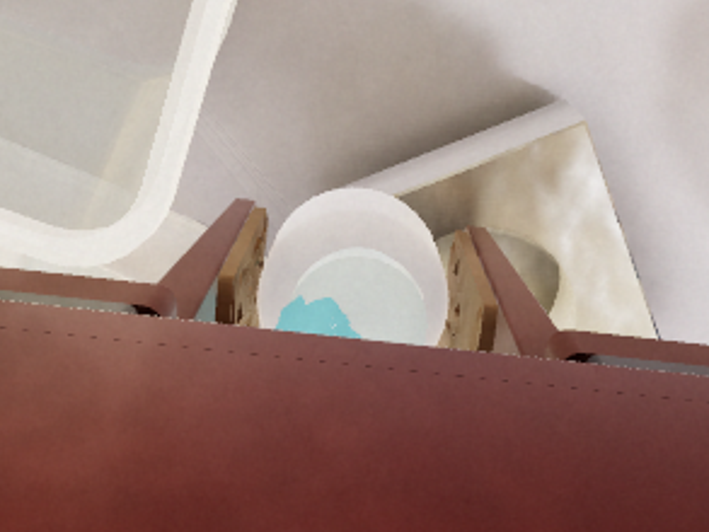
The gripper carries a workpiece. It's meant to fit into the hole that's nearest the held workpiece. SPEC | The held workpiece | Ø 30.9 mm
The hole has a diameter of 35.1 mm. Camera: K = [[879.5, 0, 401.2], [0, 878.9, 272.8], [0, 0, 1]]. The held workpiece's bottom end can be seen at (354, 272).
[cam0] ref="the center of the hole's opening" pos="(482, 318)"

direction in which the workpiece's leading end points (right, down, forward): [-0.04, -0.24, 0.97]
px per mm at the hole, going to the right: 5.3
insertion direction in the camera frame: [0.04, -0.32, 0.95]
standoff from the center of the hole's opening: 2.9 mm
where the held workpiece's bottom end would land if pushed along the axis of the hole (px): (355, 267)
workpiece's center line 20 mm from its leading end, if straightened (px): (343, 311)
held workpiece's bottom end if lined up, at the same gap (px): (483, 323)
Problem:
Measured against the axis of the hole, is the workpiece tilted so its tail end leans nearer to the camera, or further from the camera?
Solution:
nearer
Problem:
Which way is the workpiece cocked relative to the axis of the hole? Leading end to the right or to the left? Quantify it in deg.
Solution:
4° left
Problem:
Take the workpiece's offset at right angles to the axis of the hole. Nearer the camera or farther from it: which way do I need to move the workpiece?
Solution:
Farther from it.
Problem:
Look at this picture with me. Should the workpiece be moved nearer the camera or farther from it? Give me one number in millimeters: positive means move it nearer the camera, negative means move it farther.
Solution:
-8.8 mm
